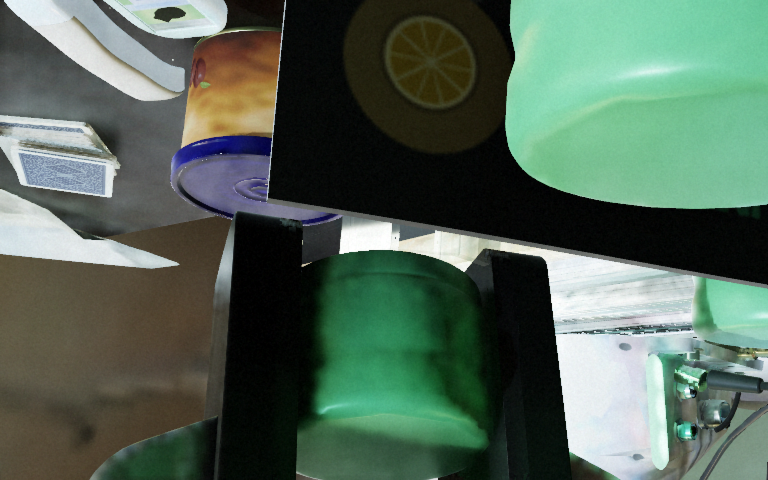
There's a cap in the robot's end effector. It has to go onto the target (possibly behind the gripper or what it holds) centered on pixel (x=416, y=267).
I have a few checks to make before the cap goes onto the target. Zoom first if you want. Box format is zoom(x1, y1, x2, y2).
zoom(140, 50, 570, 480)
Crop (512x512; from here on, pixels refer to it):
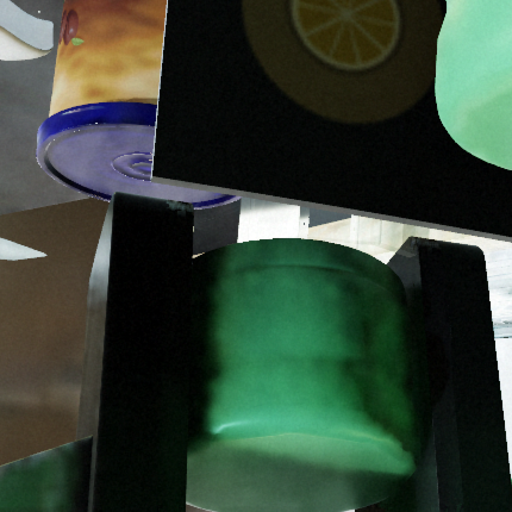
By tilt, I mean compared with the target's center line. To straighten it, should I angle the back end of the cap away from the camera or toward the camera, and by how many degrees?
Away from the camera, 20 degrees
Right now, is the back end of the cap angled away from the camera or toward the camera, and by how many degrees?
Toward the camera, 20 degrees
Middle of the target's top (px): (329, 258)
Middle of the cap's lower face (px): (282, 302)
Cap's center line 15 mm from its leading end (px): (285, 442)
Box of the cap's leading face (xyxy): [158, 235, 406, 357]
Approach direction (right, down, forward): [0.07, -0.97, 0.23]
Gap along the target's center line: 4.8 mm
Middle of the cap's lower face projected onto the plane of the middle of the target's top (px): (285, 256)
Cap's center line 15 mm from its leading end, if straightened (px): (271, 453)
